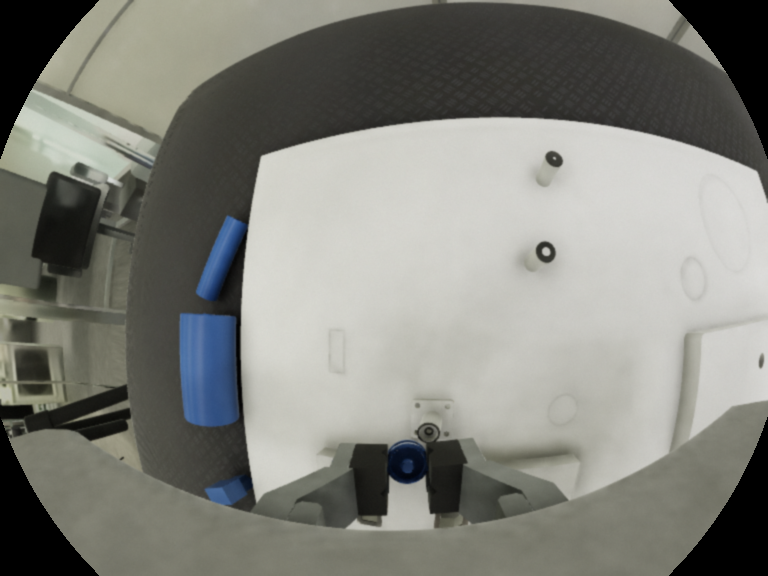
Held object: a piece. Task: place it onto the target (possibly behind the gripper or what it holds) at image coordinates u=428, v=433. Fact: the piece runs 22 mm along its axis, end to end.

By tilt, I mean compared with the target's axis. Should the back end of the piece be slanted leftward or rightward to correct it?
It should be slanted leftward.

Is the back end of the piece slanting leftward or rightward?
It slants rightward.

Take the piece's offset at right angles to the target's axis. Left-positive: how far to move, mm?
-4.3 mm

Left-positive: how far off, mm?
4.3 mm

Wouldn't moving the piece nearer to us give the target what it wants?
Yes

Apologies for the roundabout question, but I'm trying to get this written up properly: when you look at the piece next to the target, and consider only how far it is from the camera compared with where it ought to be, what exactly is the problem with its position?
It's too far from the camera

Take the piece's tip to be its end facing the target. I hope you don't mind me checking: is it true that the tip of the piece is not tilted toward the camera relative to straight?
Yes
